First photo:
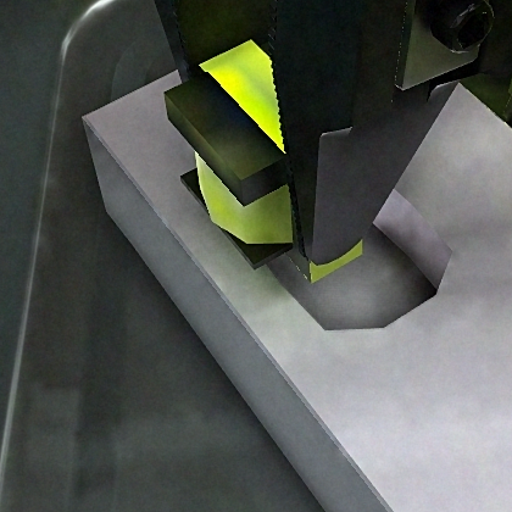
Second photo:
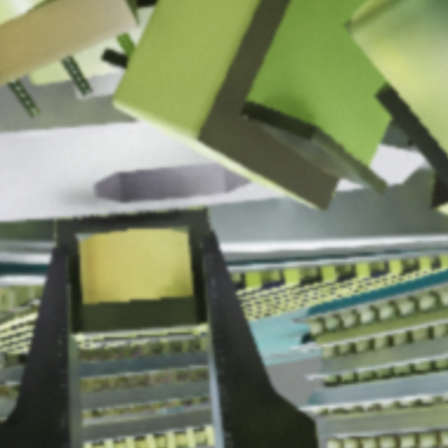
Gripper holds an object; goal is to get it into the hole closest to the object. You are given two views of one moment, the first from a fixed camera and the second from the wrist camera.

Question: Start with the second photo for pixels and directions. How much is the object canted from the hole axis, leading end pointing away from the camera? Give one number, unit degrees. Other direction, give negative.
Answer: 1
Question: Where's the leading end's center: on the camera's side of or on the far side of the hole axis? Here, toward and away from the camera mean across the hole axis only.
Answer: Far side
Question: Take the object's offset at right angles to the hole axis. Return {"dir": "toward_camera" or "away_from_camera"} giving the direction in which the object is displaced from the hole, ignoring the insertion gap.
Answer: {"dir": "away_from_camera"}
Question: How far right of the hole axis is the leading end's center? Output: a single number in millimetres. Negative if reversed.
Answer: -7.3
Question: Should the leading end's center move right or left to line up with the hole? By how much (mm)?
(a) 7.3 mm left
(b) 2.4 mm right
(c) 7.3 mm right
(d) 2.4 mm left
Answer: c
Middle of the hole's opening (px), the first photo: (347, 242)
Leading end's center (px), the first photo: (280, 205)
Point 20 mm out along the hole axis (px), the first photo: (344, 136)
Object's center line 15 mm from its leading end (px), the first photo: (274, 122)
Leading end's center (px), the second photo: (132, 218)
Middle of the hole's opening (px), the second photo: (174, 183)
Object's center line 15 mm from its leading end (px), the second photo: (139, 310)
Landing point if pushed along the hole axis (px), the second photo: (130, 195)
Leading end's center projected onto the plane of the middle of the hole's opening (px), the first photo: (282, 224)
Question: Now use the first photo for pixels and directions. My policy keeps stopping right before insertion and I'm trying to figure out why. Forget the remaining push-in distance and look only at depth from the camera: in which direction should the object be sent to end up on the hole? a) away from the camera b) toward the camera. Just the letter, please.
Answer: b
